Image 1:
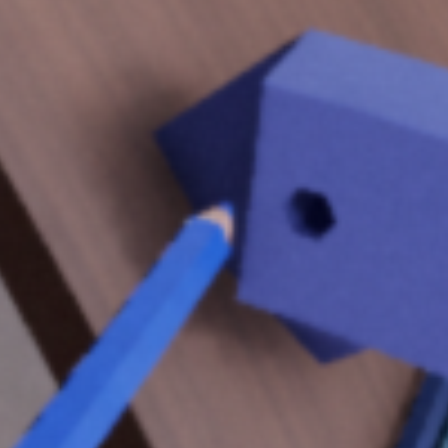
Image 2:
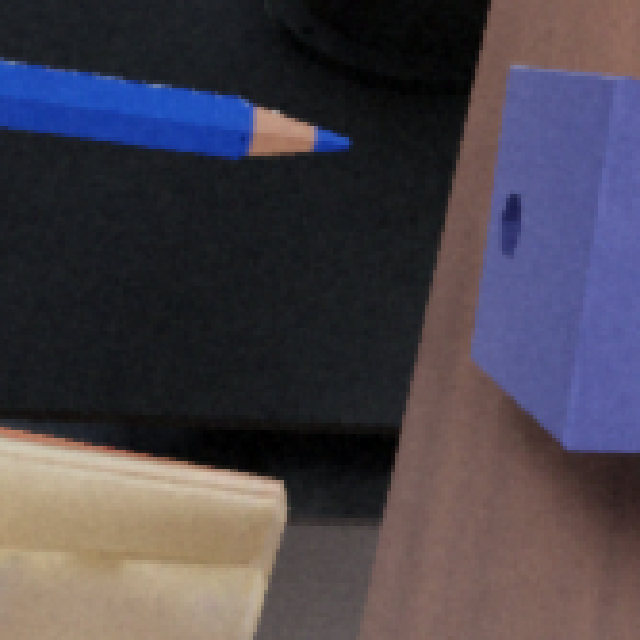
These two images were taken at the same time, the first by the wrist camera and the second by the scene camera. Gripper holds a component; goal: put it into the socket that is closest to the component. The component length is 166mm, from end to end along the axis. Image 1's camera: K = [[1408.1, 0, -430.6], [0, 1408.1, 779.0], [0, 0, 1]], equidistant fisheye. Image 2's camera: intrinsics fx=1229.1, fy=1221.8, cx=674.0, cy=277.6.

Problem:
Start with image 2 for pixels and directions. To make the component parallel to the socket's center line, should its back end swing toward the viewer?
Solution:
No
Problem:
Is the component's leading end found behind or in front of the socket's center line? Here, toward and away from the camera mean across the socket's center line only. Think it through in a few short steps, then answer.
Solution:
Image 2: leading end at (348, 144), socket at (510, 225)
Image 1: leading end at (228, 207), socket at (309, 214)
Let g be the gap along the axis, d the offset away from image 2's camera, and s the offset downward in image 2
s ≈ -7.3 mm
In image 2 it looks 19.5 mm out along the axis: 0.95 g + 0.3 d + 0.01 s = 19.5
In image 1 it looks -9.3 mm across the axis (right is positive): -0.89 d + 0.46 s = -9.3
Solving: g = 18.5 mm, d = 6.7 mm
Answer: Behind
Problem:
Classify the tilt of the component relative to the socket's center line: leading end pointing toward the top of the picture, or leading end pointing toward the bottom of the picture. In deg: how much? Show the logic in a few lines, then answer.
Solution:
Leading end at (348, 144)
30 mm back along its center line: (58, 101)
If it were straight, that would be at (58, 108)
The difference has a component of 6.1 px toward the top of the picture
At about 9.54 px/mm, that's 6.1 / 9.54 = 0.6 mm
Its back end leans asin(0.6 / 30) = 1° that way, so its leading end points toward the bottom of the picture
Answer: Down, 1°
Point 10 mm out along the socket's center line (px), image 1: (290, 241)
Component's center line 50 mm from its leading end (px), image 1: (103, 382)
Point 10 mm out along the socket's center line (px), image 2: (426, 216)
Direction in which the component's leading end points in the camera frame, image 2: [0.88, 0.10, 0.47]
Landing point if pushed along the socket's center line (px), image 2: (500, 163)
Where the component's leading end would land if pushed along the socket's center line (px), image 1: (267, 159)
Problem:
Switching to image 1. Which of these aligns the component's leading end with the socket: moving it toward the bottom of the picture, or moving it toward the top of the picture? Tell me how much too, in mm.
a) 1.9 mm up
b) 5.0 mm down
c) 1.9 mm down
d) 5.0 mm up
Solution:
b
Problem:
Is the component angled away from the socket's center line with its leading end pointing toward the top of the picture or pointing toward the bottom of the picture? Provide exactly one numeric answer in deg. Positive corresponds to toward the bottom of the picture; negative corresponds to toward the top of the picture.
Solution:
2
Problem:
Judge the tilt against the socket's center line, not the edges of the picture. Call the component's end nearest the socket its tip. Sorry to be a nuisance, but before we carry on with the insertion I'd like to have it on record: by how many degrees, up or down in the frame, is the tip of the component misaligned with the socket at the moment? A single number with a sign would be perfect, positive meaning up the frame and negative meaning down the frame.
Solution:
-2°
